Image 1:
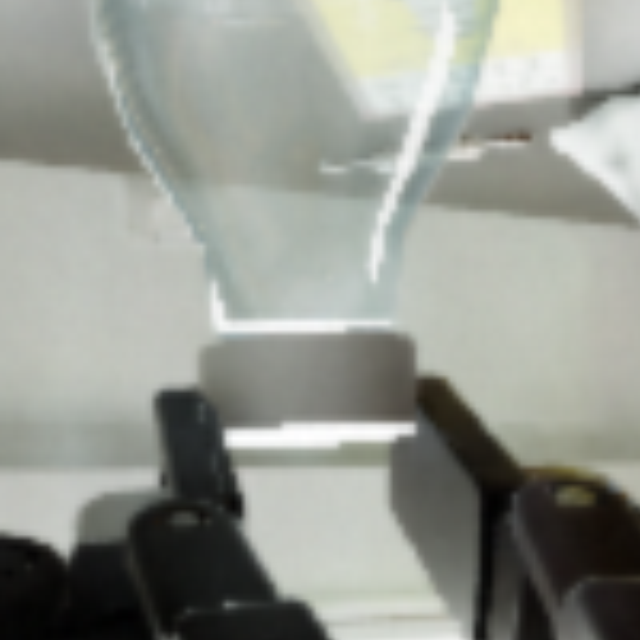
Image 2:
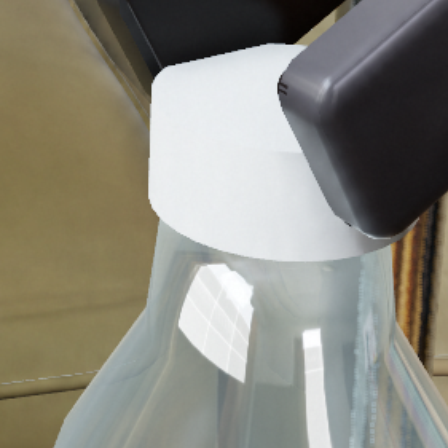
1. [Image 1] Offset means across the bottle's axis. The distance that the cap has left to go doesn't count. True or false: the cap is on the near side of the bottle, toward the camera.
True
